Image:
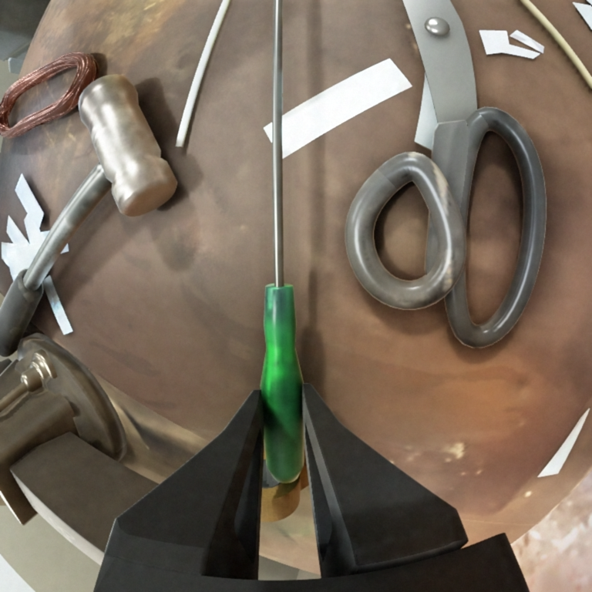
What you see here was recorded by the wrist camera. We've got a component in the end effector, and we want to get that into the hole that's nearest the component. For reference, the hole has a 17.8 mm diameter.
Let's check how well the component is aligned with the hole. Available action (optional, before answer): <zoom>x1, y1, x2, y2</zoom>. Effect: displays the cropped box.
<zoom>220, 390, 360, 530</zoom>
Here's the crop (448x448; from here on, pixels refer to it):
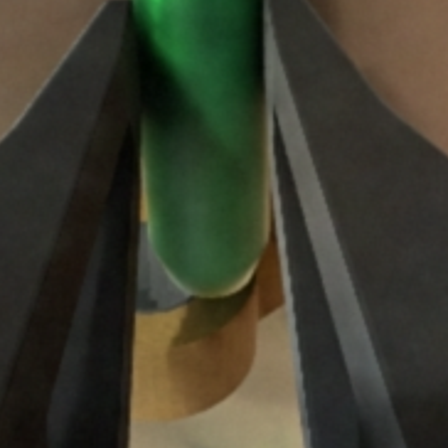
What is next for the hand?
Move the component 9.4 mm left and 2.4 mm away from the camera. Then slide it straight in.
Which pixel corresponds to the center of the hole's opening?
(147,266)
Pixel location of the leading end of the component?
(210,270)
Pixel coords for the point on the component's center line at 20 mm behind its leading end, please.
(206,178)
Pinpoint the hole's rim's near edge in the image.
(147,310)
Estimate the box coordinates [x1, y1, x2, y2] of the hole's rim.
[88, 225, 205, 309]
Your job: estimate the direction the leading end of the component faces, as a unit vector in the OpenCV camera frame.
[0.01, 0.97, 0.26]
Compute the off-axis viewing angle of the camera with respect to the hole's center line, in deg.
41
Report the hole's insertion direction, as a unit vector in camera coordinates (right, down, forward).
[-0.01, 0.97, 0.26]
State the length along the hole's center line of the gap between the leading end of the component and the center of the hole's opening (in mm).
1.3
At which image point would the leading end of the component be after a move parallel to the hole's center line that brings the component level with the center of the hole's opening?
(210,275)
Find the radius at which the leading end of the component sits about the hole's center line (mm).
9.8
